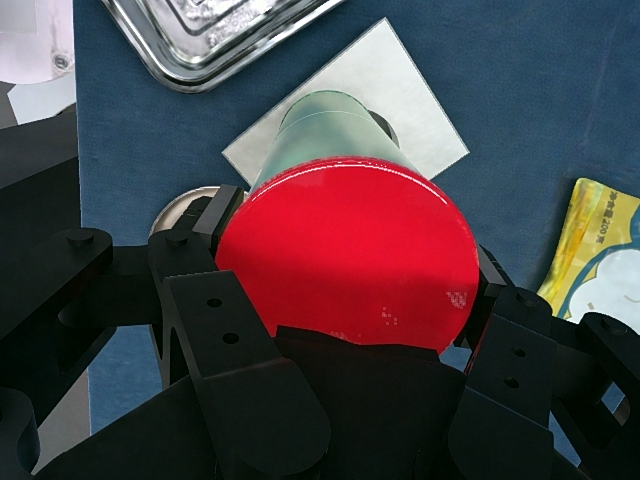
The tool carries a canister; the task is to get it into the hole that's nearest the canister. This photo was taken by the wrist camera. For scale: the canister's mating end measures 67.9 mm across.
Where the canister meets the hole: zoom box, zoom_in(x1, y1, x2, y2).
zoom_in(100, 0, 490, 390)
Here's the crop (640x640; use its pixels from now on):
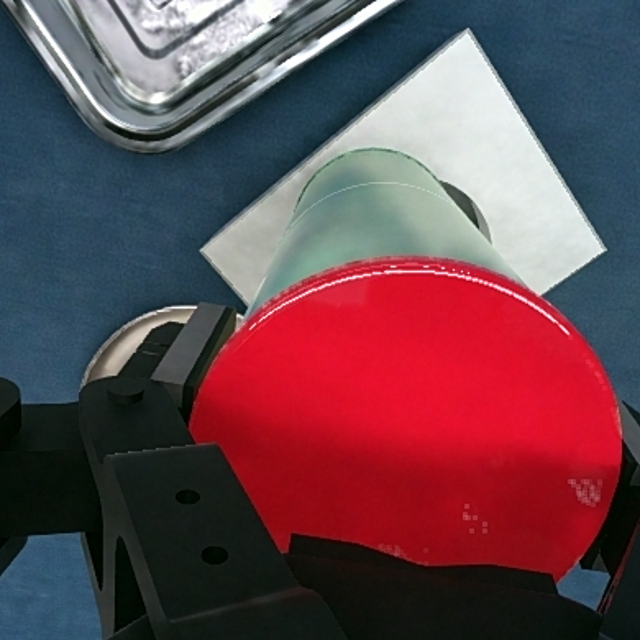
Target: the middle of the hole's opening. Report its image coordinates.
(415, 256)
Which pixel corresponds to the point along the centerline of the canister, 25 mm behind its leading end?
(374, 245)
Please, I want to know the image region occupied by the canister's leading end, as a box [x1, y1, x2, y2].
[292, 147, 453, 310]
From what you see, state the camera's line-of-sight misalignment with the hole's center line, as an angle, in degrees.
14
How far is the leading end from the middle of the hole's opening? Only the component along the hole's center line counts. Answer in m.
Hard to tell from nearly end-on: probably 0.0000 to 0.0230 m. A side view would help.
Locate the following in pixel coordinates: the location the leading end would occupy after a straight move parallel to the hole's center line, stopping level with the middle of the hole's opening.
(372, 225)
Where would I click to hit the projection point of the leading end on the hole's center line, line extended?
(418, 264)
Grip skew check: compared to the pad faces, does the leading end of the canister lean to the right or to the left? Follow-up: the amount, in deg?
1° left
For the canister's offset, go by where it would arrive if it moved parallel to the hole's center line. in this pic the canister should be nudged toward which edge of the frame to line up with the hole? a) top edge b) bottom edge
b
